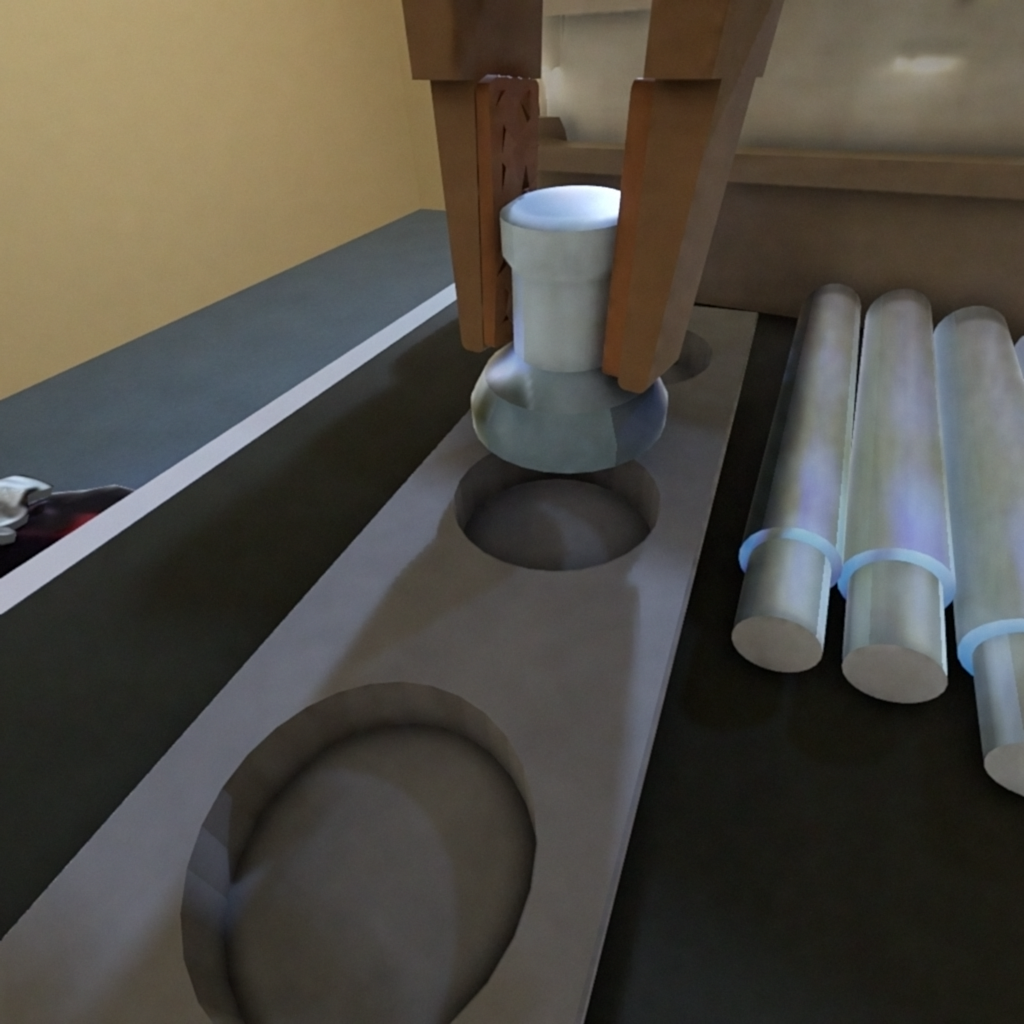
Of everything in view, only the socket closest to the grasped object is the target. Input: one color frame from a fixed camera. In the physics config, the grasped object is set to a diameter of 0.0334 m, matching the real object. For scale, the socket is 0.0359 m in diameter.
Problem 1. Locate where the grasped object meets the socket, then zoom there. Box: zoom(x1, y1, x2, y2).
zoom(240, 110, 810, 680)
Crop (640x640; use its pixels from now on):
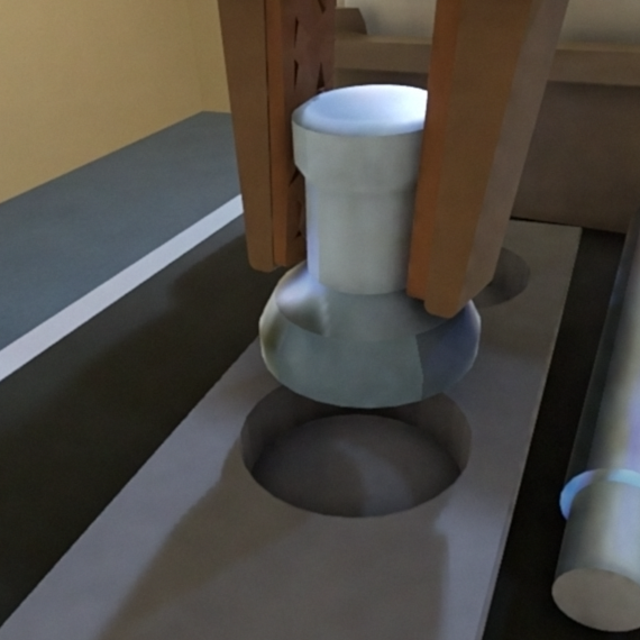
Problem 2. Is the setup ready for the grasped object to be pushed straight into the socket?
No. Move the grasped object 2.1 mm left and 10.4 mm toward the camera. Then slide it straight in.
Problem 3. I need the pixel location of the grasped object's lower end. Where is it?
(368, 341)
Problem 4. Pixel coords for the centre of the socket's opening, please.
(354, 432)
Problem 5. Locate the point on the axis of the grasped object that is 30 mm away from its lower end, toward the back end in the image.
(370, 137)
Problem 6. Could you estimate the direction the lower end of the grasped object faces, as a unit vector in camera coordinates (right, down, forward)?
[0.06, 0.73, 0.68]
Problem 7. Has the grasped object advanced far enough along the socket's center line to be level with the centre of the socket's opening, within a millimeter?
No
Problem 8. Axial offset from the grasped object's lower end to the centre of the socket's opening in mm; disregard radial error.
10.0 mm
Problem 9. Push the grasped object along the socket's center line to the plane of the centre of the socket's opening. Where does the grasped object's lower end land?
(367, 392)
